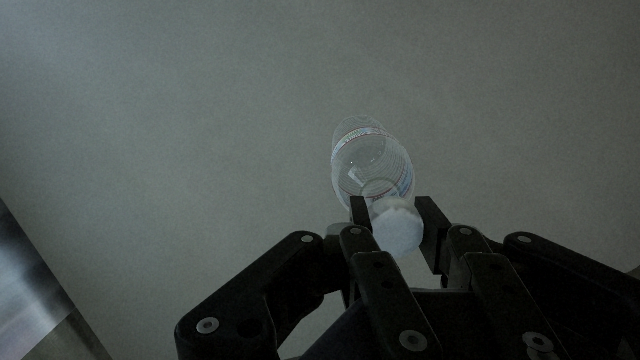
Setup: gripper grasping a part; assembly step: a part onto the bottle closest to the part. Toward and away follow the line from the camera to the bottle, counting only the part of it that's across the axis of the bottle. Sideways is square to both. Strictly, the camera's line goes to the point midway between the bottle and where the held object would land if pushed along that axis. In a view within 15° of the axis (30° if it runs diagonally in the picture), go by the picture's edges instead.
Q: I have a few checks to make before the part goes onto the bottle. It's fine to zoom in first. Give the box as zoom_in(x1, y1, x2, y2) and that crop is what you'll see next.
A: zoom_in(300, 130, 440, 270)
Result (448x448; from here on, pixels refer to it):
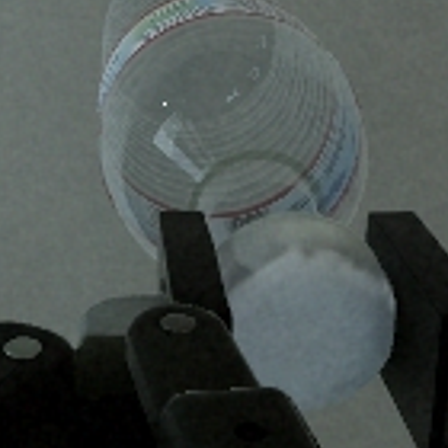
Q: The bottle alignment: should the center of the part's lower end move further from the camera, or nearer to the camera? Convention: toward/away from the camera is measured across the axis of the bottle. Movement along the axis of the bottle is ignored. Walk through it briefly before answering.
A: Leading end at [289, 295], bottle at [263, 235]
Gap along the axis ≈ 39.1 mm
Pushed straight on, it lands at [254, 204]
Its miss has a component of 32.7 px nearer to the camera
Scale that way ≈ 4.87 px/mm
Offset = 32.7 / 4.87 = 6.7 mm
Final answer: further
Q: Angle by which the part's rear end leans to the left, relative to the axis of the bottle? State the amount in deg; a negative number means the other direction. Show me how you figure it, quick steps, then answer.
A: Leading end at [289, 295]
10 mm back along its center line: [302, 327]
If it were straight, that would be at [300, 326]
The difference has a component of 0.8 px to the right
At about 7.0 px/mm, that's 0.8 / 7.0 = 0.1 mm
Its rear end leans asin(0.1 / 10) = 1° that way, so its leading end points to the left
Final answer: -1
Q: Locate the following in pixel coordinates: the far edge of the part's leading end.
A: [317, 371]
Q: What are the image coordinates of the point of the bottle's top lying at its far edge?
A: [282, 286]
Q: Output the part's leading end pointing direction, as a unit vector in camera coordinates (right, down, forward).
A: [0.02, -0.33, 0.94]
